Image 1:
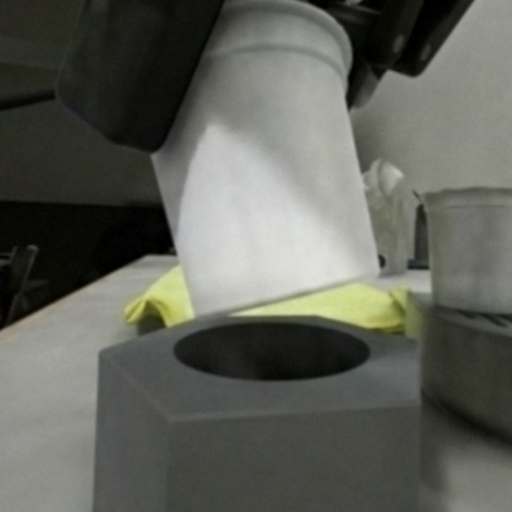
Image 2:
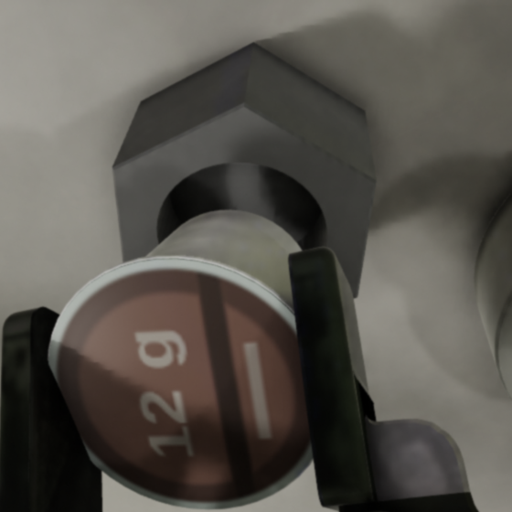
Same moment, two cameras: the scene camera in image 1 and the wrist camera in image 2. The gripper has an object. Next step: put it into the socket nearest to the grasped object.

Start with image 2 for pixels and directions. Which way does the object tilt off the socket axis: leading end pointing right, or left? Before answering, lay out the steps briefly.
Leading end at (233,284)
30 mm back along its center line: (204,348)
If it were straight, that would be at (221,384)
The difference has a component of 20.8 px left
At about 5.3 px/mm, that's 20.8 / 5.3 = 3.9 mm
Its tail end leans asin(3.9 / 30) = 7° that way, so its leading end points right
So: Right
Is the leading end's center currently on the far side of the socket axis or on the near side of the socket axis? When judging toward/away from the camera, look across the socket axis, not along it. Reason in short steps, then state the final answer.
Image 2: leading end at (233,284), socket at (241,237)
Image 1: leading end at (289,298), socket at (273,343)
Let g be the gap along the axis, d the offset away from image 2's camera, and s the offset to the right in image 2
s ≈ -0.4 mm
In image 2 it looks 10.8 mm out along the axis: 0.59 g + 0.81 d = 10.8
In image 1 it looks 8.5 mm out along the axis: 0.96 g - 0.23 d + 0.15 s = 8.5
Solving: g = 10.3 mm, d = 5.8 mm
So: Far side
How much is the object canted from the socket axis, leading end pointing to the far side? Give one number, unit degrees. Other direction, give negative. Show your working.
Leading end at (233,284)
30 mm back along its center line: (204,348)
If it were straight, that would be at (221,384)
The difference has a component of 29.0 px to the near side
At about 3.66 px/mm, that's 29.0 / 3.66 = 7.9 mm
Its tail end leans asin(7.9 / 30) = 15° that way, so its leading end points to the far side
So: 15
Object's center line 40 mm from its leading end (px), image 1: (245,111)
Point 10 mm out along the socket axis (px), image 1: (274,295)
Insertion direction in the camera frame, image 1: [-0.03, 1.00, -0.02]
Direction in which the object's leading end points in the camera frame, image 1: [0.24, 0.96, -0.15]
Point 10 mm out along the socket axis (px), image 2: (238,263)
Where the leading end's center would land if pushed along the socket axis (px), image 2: (237,256)
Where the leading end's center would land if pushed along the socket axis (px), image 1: (288,351)
